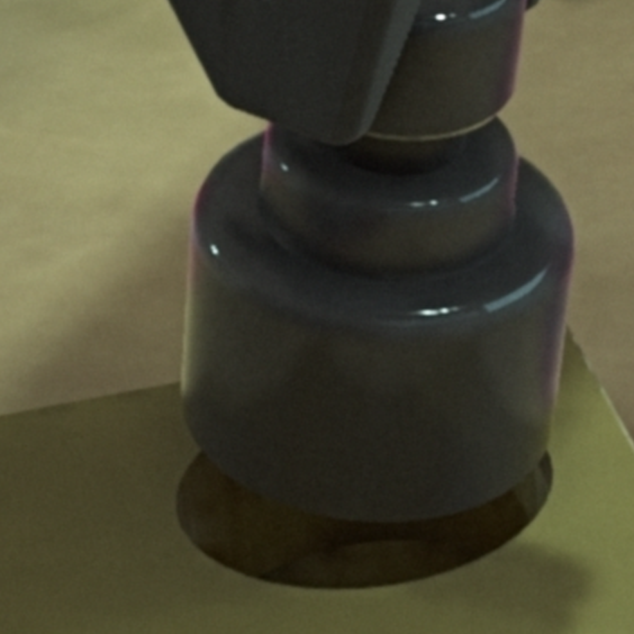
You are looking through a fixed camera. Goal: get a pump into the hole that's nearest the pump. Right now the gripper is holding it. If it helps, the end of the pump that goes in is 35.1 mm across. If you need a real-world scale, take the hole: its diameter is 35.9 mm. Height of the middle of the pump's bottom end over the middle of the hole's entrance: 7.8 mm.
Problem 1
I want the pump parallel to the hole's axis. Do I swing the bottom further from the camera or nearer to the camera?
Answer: nearer
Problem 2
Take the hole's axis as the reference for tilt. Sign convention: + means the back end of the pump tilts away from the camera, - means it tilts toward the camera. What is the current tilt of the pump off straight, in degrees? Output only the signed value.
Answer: -7
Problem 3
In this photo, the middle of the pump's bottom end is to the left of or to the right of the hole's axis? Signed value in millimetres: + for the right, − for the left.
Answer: 1
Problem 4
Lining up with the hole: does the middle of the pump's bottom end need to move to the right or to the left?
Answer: left
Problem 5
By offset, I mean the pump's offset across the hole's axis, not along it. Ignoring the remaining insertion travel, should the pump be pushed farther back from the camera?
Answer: No.
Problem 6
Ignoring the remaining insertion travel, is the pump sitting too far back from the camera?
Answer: Yes.
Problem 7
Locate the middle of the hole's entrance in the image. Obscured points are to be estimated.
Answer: [364, 484]
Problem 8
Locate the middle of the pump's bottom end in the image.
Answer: [368, 404]
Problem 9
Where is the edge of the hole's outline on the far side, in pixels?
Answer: [354, 389]
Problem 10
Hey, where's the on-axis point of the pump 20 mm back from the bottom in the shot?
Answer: [384, 231]
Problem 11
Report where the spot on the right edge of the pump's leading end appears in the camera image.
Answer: [552, 407]
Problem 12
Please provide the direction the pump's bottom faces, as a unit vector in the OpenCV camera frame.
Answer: [-0.11, 0.80, 0.59]
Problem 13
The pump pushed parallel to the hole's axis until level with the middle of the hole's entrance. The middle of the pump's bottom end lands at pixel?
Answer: [375, 474]
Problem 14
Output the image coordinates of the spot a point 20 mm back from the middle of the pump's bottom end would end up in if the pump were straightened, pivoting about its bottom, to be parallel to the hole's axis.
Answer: [349, 218]
